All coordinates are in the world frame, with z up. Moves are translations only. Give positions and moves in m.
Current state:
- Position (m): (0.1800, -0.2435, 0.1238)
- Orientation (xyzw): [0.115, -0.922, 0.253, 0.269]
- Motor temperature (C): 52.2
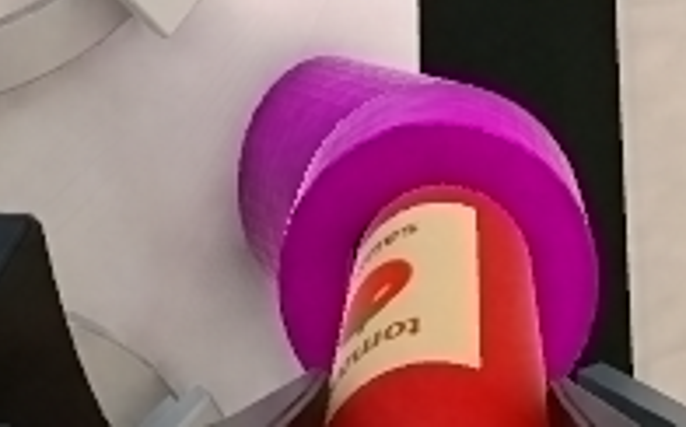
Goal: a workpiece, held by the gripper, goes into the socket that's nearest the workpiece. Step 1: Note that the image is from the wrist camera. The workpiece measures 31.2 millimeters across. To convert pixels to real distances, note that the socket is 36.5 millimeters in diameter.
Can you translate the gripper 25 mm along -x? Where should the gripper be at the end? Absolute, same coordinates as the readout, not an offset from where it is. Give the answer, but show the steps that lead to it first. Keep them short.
Now at (0.1800, -0.2435, 0.1238)
Move by (-0.0250, 0.0000, 0.0000)
x: 0.1800 - 0.0250 = 0.1550
y: -0.2435 + 0.0000 = -0.2435
z: 0.1238 + 0.0000 = 0.1238
Answer: (0.1550, -0.2435, 0.1238)
